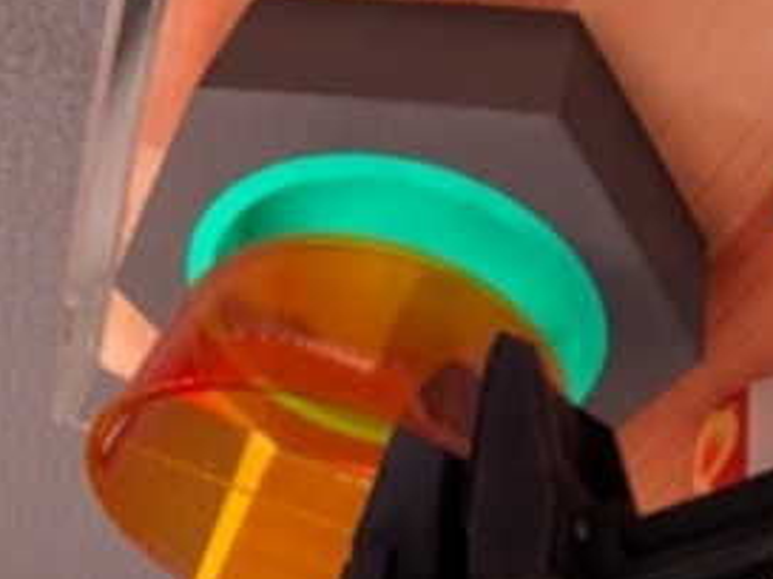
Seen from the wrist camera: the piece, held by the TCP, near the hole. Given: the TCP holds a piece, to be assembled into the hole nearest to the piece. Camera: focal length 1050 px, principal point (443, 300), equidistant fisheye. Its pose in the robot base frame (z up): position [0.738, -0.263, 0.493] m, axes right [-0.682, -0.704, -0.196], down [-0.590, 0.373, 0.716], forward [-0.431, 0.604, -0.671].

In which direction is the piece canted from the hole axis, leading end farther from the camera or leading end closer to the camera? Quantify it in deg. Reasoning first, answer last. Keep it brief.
If it were straight, the piece would be seen about 53° from end-on
It's seen about 52° from end-on
Its back end leans 53 - 52 = 1° closer to the camera, so its leading end points farther from the camera
Answer: Farther, 1°

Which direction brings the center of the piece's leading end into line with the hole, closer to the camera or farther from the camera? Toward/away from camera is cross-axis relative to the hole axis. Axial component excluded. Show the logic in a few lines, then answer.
Leading end at (373, 373), hole at (390, 323)
Gap along the axis ≈ 23.8 mm
Pushed straight in, it lands at (400, 286)
Its miss has a component of 37.5 px closer to the camera
Scale that way ≈ 3.07 px/mm
Offset = 37.5 / 3.07 = 12.2 mm
Answer: Farther

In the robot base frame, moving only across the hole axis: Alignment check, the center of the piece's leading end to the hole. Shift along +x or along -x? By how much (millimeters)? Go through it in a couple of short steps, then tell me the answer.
Move right ≈ 0.3 mm, along [-0.85, -0.53, 0.00]
Move farther from the camera ≈ 12.2 mm, along [-0.53, 0.85, 0.00]
x: 0.3 × -0.85 + 12.2 × -0.53 = -6.7 mm
Answer: -x, 6.7 mm

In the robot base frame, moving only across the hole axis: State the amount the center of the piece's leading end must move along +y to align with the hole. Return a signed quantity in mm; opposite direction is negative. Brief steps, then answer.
Move right ≈ 0.3 mm, along [-0.85, -0.53, 0.00]
Move farther from the camera ≈ 12.2 mm, along [-0.53, 0.85, 0.00]
y: 0.3 × -0.53 + 12.2 × 0.85 = 10.2 mm
Answer: +10.2

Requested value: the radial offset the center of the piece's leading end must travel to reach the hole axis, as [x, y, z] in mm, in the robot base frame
[-6.7, 10.2, 0.0]

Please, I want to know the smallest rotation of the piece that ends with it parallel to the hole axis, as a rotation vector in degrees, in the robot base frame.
[0, -1, 0]

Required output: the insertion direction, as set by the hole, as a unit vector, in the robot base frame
[0.00, 0.00, -1.00]

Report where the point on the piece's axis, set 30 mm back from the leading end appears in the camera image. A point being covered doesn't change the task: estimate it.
(331, 499)

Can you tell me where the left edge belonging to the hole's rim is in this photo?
(209, 265)

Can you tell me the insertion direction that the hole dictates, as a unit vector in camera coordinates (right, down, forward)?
[0.20, -0.72, 0.67]

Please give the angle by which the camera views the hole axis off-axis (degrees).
50°

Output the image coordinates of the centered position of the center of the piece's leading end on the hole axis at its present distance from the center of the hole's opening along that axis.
(363, 408)
